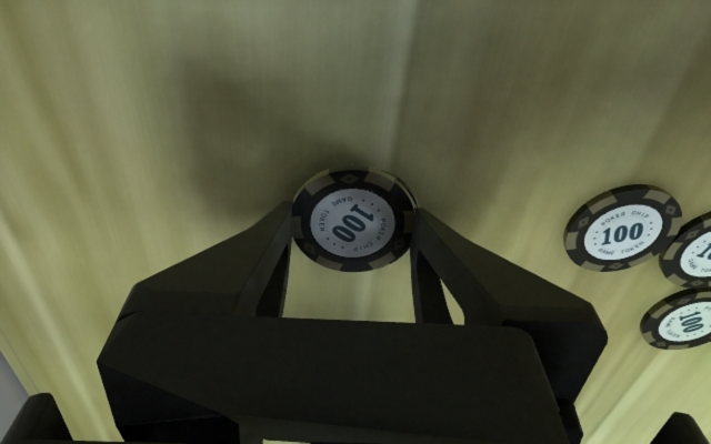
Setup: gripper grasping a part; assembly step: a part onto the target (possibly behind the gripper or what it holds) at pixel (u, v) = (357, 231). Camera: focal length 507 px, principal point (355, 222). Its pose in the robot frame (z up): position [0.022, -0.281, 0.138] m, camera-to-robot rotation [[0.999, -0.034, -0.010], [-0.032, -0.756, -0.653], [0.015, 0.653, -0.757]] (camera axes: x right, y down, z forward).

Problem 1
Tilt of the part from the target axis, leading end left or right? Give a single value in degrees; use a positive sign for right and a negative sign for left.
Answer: 0.2

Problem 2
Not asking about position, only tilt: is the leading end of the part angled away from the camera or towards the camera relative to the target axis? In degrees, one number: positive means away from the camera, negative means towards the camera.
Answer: 5.2

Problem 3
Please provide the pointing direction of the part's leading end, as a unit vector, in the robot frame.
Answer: [0.00, -0.09, -1.00]

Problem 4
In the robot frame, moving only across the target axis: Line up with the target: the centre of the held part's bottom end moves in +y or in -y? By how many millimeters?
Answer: 8.0 mm -y

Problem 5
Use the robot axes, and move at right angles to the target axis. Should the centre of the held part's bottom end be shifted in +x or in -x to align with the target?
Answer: +x

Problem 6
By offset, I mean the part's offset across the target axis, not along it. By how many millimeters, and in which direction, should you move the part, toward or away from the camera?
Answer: 8.0 mm away from the camera

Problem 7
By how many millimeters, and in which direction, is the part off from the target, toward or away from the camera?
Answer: 8.0 mm toward the camera
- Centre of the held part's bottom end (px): (352, 218)
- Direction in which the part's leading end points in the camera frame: [-0.01, -0.58, 0.81]
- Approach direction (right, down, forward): [-0.01, -0.65, 0.76]
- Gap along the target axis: 2.9 mm
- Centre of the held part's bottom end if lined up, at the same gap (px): (357, 237)
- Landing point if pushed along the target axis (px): (352, 213)
